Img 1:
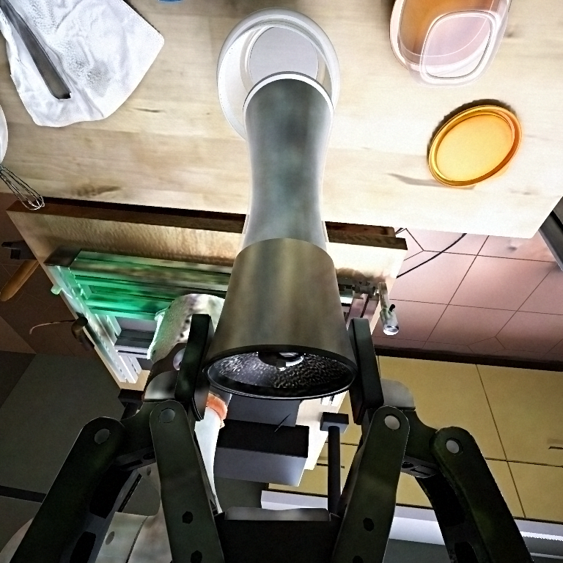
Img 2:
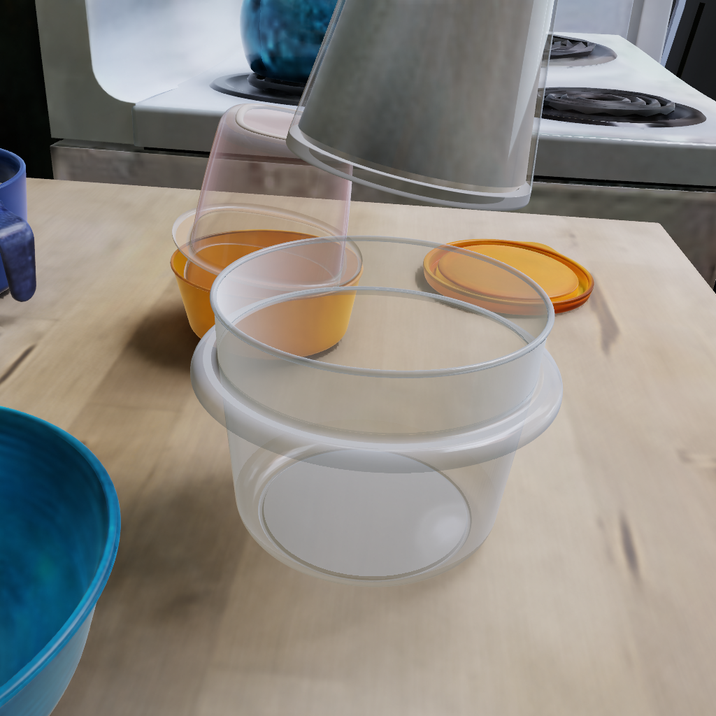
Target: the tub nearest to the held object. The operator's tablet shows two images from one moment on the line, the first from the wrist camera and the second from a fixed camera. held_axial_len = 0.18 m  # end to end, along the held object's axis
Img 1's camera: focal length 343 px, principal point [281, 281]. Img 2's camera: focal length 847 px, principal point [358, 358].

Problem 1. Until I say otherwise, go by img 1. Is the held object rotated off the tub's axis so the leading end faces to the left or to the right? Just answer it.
left
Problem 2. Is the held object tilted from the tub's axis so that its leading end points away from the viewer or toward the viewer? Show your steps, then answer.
Leading end at [288, 118]
50 mm back along its center line: [286, 166]
If it were straight, that would be at [280, 153]
The difference has a component of 11.5 px away from the viewer
At about 1.57 px/mm, that's 11.5 / 1.57 = 7.3 mm
Its tail end leans asin(7.3 / 50) = 8° that way, so its leading end points toward the viewer
=> toward
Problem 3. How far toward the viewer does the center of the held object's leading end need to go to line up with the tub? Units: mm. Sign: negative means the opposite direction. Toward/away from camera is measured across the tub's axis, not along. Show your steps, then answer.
Img 1: leading end at [288, 118], tub at [274, 96]
Img 2: leading end at [407, 171], tub at [382, 292]
Let g be the gap along the axis, d the offset away from img 1's camera, and s the offset to the right in img 1
s ≈ 13.0 mm
In img 1 it looks 9.6 mm out along the axis: 0.34 g + 0.94 d - 0.06 s = 9.6
In img 2 it looks 30.7 mm out along the axis: 0.92 g - 0.09 d + 0.38 s = 30.7
Solving: g = 28.1 mm, d = 0.9 mm
=> 0.9
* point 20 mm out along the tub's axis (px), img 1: [271, 106]
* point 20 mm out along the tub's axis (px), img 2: [387, 216]
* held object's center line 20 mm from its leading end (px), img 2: [427, 90]
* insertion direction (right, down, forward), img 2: [-0.05, 0.88, 0.46]
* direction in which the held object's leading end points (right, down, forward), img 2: [-0.22, 0.89, 0.39]
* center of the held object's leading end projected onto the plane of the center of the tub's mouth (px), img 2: [398, 275]
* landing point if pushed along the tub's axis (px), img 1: [291, 103]
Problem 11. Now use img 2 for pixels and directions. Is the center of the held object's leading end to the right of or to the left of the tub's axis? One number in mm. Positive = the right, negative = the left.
4.0
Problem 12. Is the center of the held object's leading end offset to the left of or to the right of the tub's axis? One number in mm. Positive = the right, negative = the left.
4.0
